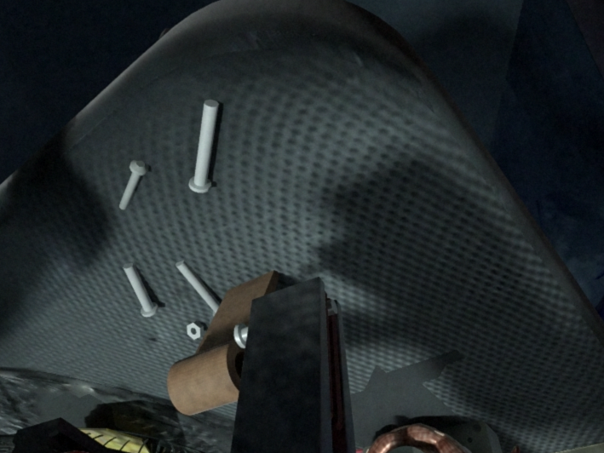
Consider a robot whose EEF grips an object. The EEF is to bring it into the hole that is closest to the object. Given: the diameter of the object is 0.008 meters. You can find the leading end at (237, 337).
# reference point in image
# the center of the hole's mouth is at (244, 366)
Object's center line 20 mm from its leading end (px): (291, 320)
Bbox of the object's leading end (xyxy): [231, 325, 244, 348]
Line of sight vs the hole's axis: 55°
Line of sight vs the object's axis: 61°
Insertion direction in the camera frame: [-0.79, 0.41, 0.45]
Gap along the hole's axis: 2.8 mm
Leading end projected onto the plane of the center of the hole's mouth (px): (231, 339)
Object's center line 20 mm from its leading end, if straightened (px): (287, 318)
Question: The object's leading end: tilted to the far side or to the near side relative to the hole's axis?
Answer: Near side
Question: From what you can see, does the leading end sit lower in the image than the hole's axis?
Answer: No
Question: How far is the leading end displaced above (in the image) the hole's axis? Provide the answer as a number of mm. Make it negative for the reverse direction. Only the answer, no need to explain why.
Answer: 9.8
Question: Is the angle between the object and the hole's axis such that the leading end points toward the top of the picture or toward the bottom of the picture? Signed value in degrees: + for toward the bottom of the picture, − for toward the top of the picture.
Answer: -3
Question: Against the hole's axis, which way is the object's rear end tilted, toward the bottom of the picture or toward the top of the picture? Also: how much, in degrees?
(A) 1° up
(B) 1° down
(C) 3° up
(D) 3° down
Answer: D
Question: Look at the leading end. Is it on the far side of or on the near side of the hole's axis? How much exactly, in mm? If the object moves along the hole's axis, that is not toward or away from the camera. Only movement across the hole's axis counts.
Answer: 2.5 mm to the near side
